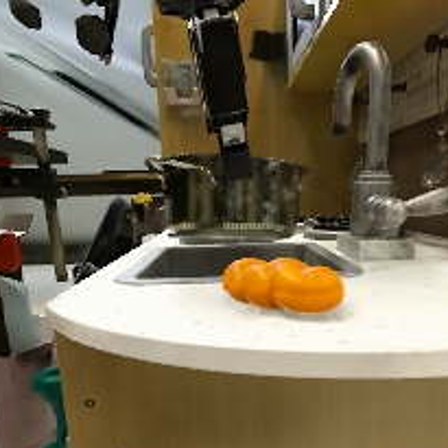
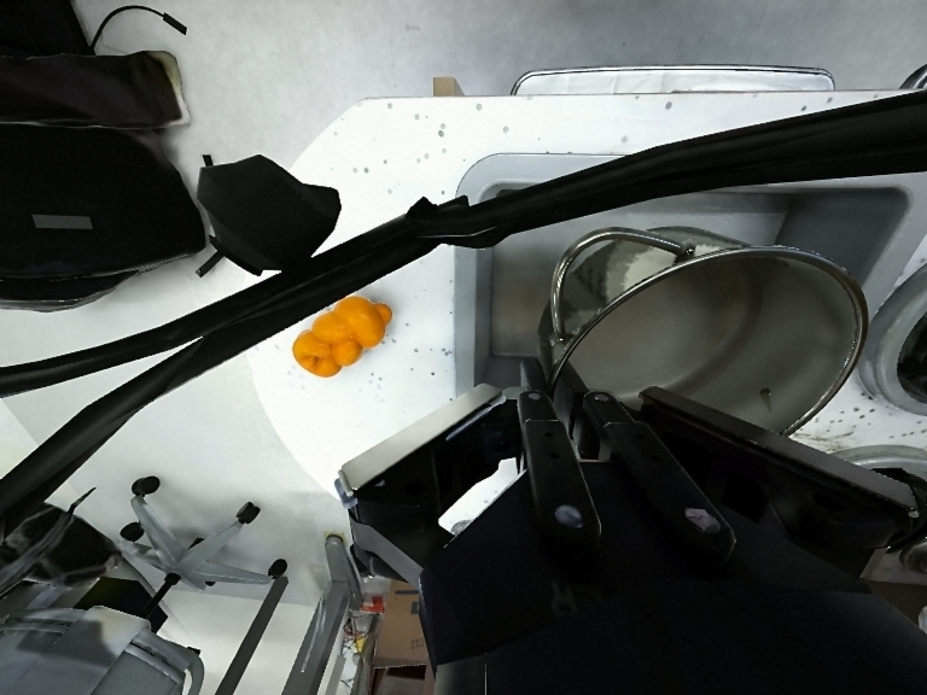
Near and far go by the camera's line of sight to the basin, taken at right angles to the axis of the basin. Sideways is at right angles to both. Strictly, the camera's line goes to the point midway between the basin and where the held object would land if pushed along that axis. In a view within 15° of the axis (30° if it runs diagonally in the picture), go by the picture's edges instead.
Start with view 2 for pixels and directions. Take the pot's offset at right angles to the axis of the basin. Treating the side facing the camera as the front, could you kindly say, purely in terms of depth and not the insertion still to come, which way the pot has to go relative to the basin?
Toward the back
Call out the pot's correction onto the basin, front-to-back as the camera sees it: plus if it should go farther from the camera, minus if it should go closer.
+17.7 mm
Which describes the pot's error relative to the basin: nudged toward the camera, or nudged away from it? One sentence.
It's nudged toward the camera.
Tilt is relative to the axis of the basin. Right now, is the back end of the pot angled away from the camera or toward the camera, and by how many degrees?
Away from the camera, 7 degrees
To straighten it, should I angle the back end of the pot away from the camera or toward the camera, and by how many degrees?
Toward the camera, 7 degrees
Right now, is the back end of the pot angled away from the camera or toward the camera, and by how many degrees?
Away from the camera, 7 degrees
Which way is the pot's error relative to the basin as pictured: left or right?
Left
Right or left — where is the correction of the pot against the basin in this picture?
Right
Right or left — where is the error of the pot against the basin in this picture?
Left
